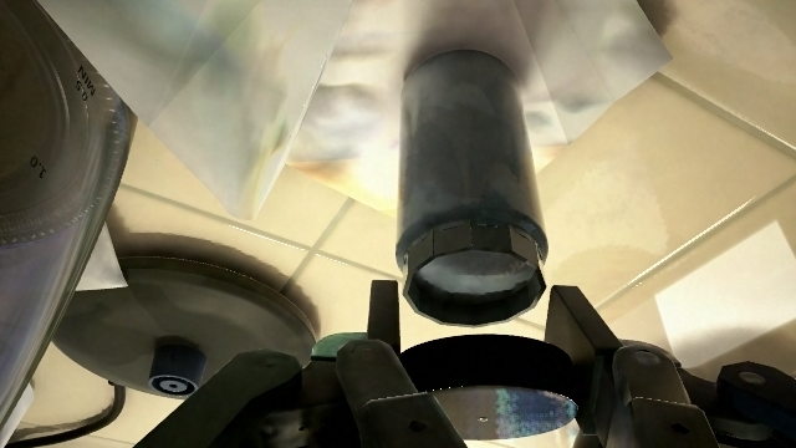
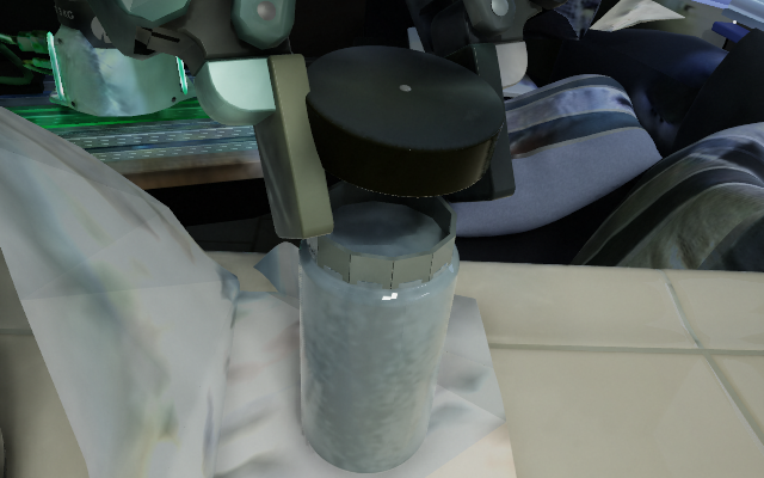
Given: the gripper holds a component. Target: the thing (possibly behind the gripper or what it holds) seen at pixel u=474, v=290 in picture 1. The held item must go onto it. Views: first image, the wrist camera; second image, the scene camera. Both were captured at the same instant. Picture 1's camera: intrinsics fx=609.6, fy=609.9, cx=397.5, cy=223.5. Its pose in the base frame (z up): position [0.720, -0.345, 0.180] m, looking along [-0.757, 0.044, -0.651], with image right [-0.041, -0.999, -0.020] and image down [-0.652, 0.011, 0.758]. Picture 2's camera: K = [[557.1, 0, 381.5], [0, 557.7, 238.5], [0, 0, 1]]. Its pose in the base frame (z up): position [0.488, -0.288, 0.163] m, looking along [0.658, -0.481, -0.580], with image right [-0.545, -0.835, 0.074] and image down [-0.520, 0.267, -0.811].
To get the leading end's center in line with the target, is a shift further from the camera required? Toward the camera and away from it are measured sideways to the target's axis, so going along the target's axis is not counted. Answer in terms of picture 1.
No
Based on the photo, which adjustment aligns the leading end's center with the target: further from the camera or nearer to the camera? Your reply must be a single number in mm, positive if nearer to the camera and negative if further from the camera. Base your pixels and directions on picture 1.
2
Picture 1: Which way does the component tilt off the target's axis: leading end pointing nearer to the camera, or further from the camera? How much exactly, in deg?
Nearer, 8 degrees
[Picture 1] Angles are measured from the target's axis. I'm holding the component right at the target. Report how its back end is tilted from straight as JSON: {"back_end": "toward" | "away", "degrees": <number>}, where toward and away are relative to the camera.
{"back_end": "away", "degrees": 8}
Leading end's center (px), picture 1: (479, 368)
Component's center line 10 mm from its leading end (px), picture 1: (482, 408)
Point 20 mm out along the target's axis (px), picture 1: (478, 357)
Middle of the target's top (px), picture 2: (383, 213)
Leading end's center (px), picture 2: (395, 137)
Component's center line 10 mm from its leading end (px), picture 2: (403, 98)
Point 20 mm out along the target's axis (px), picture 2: (389, 141)
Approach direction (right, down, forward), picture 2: [-0.07, 0.81, 0.58]
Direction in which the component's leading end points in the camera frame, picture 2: [-0.15, 0.73, 0.66]
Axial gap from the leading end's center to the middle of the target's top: 22 mm
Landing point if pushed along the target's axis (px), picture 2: (388, 217)
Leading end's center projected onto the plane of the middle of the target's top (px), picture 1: (474, 294)
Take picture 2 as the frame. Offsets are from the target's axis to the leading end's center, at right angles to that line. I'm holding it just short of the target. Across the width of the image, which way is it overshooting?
To the right.
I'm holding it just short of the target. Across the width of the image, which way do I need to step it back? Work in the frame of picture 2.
To the left.
